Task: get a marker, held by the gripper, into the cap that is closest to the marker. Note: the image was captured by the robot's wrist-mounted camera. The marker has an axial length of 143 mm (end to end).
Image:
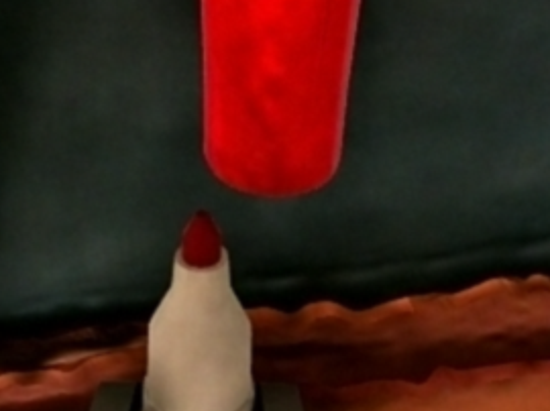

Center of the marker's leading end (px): (202, 214)
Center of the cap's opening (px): (272, 154)
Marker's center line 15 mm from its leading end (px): (200, 315)
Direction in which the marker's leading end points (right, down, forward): [0.03, -0.90, -0.44]
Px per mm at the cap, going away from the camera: 5.6
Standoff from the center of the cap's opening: 11 mm
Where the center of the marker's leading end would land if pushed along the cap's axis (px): (203, 139)
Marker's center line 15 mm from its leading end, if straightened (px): (201, 305)
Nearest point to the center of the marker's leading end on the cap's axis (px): (268, 230)

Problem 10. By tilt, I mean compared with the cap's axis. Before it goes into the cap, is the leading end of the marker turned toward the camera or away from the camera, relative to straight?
away

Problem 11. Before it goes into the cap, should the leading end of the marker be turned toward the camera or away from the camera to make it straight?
toward

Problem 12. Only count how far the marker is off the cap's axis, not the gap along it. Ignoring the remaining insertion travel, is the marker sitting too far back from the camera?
Yes.

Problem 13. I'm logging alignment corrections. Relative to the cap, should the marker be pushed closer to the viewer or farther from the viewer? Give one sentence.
It should be pushed closer to the viewer.
